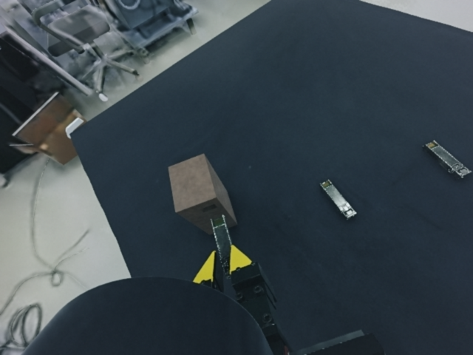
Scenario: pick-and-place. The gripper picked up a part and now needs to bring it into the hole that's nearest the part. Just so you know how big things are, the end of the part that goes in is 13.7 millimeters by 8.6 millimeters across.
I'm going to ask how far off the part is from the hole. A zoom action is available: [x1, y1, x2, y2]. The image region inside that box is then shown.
[140, 170, 240, 270]
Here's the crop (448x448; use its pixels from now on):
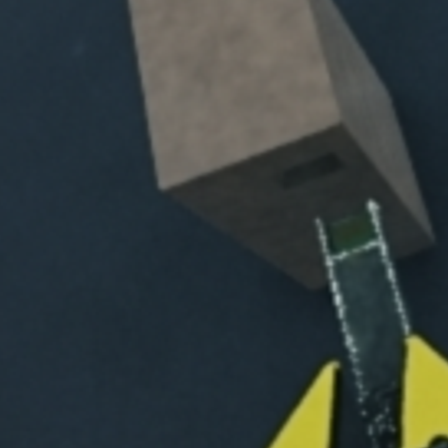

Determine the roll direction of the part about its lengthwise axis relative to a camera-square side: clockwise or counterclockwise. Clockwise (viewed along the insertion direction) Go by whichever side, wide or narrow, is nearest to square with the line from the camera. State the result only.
counterclockwise

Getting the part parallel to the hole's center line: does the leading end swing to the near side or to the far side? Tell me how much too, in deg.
3° to the near side

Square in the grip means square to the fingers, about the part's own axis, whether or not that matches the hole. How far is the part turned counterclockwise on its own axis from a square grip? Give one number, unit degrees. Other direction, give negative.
-3

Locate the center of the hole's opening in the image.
(309, 171)

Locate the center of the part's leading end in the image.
(348, 213)

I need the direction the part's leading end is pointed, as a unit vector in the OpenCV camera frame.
[-0.29, -0.80, 0.53]

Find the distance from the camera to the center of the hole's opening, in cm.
22.0 cm

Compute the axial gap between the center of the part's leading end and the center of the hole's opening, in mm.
12.9

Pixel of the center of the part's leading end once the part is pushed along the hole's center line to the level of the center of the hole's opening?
(334, 163)

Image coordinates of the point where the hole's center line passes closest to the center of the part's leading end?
(321, 222)
